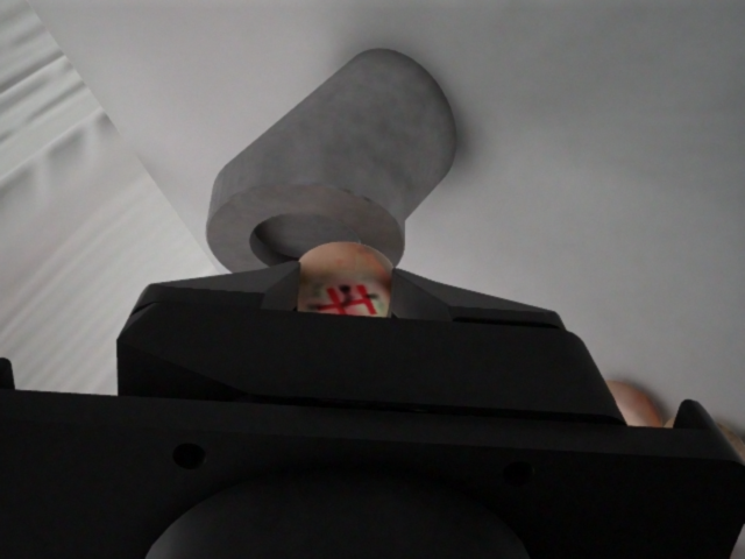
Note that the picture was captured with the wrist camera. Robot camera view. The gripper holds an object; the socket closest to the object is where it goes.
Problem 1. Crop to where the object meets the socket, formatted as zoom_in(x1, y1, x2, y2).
zoom_in(220, 110, 550, 440)
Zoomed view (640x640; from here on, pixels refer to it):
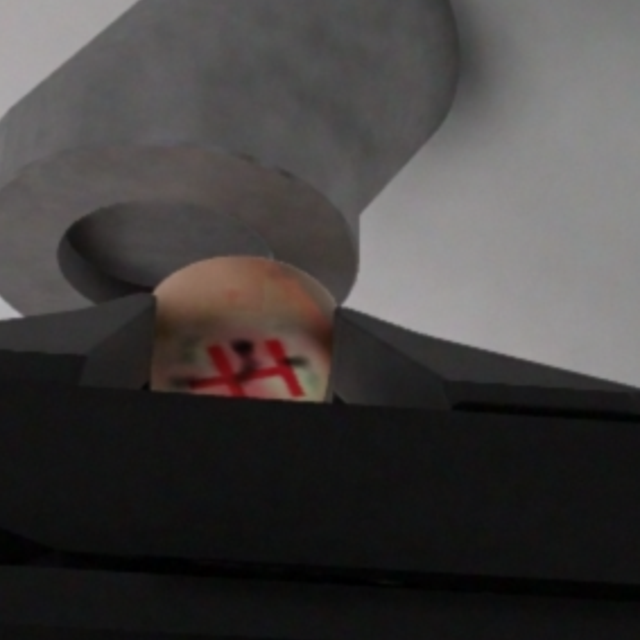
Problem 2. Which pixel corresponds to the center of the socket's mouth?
x=166, y=265
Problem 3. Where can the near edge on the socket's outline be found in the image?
x=168, y=200
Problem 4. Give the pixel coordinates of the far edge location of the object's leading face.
x=237, y=374
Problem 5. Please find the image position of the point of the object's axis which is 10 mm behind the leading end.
x=240, y=374
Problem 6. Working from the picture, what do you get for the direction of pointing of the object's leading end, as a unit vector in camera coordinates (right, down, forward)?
[0.01, -0.77, 0.63]
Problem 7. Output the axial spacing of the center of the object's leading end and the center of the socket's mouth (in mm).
11.5 mm
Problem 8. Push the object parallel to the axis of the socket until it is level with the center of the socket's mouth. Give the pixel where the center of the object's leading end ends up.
x=246, y=245
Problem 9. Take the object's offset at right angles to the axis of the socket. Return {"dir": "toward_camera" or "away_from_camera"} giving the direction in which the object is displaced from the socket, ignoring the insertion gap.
{"dir": "toward_camera"}
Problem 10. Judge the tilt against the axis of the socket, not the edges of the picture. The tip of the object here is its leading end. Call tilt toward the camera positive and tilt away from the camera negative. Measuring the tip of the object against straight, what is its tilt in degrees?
-7°
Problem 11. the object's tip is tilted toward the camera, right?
no
